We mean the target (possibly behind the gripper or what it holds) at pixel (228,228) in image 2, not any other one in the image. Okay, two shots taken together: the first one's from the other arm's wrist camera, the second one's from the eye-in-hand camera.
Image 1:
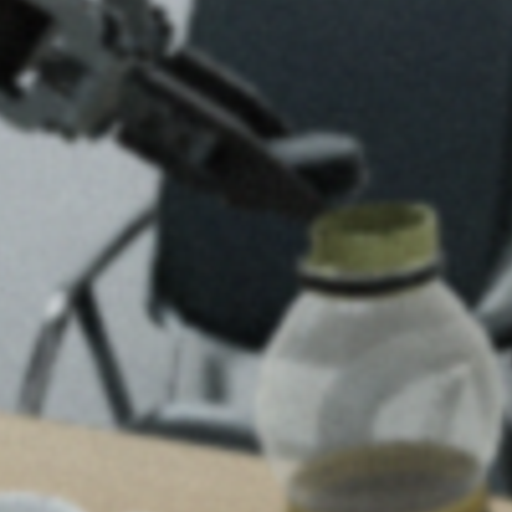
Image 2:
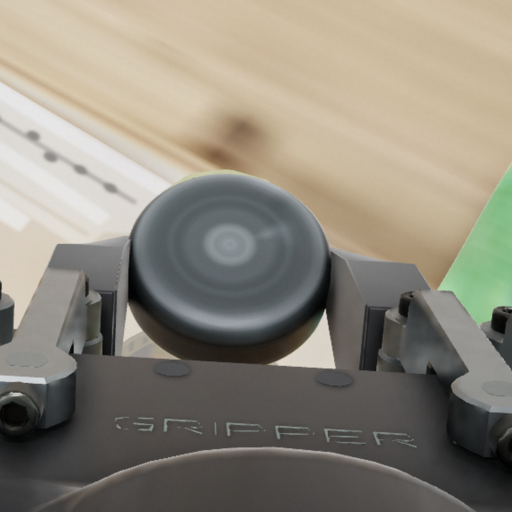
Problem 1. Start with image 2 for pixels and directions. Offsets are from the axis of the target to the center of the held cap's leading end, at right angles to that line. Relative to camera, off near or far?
Near
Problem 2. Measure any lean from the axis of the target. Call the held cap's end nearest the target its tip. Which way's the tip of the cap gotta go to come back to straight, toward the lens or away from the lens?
Toward
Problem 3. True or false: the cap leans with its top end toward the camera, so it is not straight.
True
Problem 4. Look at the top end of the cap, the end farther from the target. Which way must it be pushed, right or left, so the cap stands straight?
Right
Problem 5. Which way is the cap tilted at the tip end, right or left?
Right
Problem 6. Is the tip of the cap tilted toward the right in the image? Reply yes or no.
yes
